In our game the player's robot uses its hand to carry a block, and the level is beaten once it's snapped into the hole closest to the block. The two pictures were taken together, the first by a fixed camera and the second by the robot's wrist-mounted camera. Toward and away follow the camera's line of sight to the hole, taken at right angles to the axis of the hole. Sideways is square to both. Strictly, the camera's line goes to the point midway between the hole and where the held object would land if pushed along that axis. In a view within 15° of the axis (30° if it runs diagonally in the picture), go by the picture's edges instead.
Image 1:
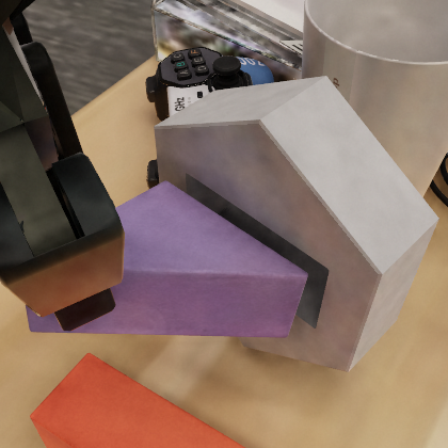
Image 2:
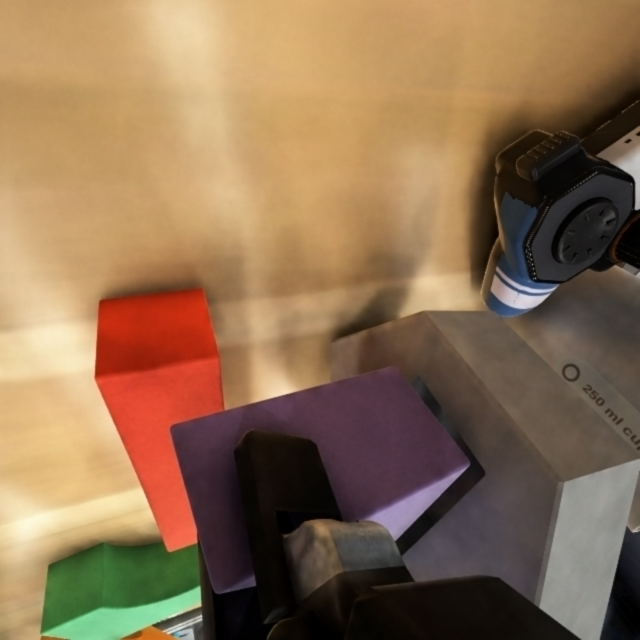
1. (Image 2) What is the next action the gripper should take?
Swing the block's tail end 9° toward the top of the picture, pivoting on its leading end. Move the block 4.6 mm toward the bottom of the picture and 4.3 mm away from the viewer. Then guide it straight in.
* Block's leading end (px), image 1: [227, 256]
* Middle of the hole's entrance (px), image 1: [250, 250]
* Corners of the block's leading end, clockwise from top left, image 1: [166, 178], [310, 272], [289, 336], [161, 244]
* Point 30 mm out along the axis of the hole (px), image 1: [199, 291]
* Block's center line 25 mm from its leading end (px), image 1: [187, 287]
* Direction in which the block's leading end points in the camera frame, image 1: [0.65, -0.49, 0.59]
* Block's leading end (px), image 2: [388, 467]
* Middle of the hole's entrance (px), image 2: [401, 478]
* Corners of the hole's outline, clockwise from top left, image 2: [418, 373], [486, 473], [386, 571], [349, 481]
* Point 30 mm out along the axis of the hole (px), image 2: [333, 494]
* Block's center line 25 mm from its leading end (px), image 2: [332, 492]
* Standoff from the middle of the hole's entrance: 7.7 mm
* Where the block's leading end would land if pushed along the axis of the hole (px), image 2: [404, 464]
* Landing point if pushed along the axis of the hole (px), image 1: [239, 246]

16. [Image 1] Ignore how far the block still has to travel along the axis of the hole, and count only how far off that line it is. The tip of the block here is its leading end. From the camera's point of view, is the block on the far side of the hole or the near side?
The far side

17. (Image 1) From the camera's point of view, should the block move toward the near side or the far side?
Toward the near side.

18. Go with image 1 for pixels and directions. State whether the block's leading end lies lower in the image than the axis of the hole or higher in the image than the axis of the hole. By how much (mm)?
Higher, 3.8 mm

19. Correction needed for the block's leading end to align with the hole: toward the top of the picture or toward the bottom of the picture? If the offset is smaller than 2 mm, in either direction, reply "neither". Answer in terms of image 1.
Down
